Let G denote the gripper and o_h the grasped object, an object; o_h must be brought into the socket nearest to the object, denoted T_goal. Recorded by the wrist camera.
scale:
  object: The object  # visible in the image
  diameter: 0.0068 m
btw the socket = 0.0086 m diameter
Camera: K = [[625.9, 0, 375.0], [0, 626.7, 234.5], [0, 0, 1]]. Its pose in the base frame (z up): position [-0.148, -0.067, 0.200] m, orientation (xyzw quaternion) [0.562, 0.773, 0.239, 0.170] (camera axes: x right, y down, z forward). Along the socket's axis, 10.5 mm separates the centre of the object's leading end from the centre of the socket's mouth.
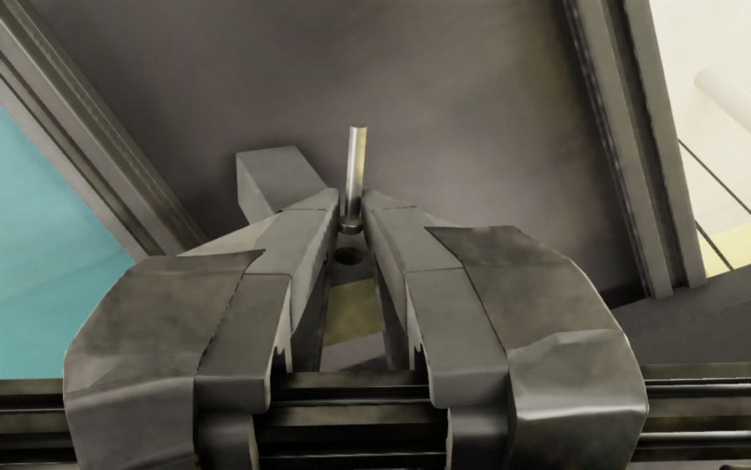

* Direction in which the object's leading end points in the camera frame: [-0.08, 0.87, 0.48]

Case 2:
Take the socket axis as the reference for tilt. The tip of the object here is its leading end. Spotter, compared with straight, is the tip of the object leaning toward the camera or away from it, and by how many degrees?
Toward the camera, 5°

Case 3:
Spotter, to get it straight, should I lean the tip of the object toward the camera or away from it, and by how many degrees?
Away from the camera, 5°
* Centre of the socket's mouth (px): (348, 255)
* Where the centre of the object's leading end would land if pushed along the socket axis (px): (347, 261)
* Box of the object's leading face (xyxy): [336, 223, 362, 235]

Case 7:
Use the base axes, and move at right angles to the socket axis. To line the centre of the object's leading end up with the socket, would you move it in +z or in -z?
-z

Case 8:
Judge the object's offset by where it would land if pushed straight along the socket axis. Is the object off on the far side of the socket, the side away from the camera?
No

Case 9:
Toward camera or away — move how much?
2.7 mm away from the camera.
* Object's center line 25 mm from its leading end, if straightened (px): (356, 143)

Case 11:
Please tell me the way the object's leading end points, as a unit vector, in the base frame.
[0.97, 0.23, 0.09]
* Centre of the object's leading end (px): (349, 229)

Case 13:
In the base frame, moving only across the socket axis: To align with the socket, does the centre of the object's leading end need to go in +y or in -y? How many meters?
+y, 0.0002 m
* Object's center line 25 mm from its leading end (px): (356, 139)

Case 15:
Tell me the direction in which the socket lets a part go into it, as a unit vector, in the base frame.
[0.97, 0.23, 0.00]

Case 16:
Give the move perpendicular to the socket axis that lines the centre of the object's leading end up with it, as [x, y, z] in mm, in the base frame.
[0.0, 0.2, -2.6]
